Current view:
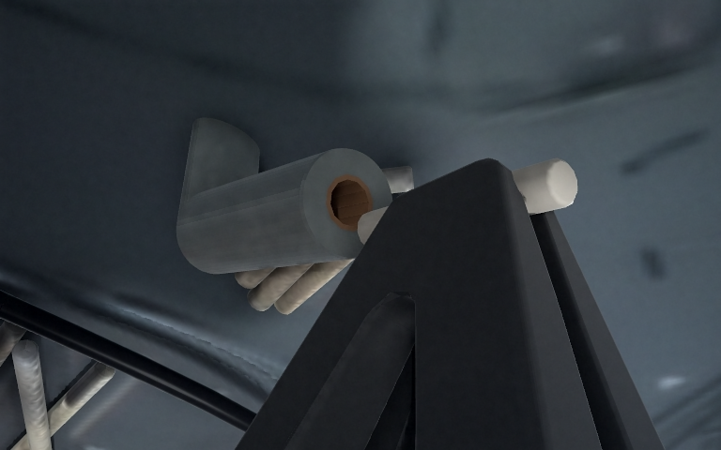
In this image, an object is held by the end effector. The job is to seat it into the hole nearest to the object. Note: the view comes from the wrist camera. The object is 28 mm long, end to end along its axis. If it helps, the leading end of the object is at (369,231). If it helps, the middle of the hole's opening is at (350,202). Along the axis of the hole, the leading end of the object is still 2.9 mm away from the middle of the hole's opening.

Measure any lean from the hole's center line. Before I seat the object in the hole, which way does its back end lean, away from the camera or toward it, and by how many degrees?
Away from the camera, by 3 degrees.

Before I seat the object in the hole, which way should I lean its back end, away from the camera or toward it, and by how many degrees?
Toward the camera, by 3 degrees.

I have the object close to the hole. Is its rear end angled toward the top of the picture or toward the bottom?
Top

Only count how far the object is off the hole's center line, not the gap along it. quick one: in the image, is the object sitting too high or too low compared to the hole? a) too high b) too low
b

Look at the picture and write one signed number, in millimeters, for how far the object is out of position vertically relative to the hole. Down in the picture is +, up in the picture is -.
+3.8 mm
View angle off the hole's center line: 36°
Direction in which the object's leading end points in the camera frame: [-0.62, 0.17, 0.77]
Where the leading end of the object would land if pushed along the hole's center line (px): (355,233)
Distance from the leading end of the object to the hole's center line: 3.8 mm
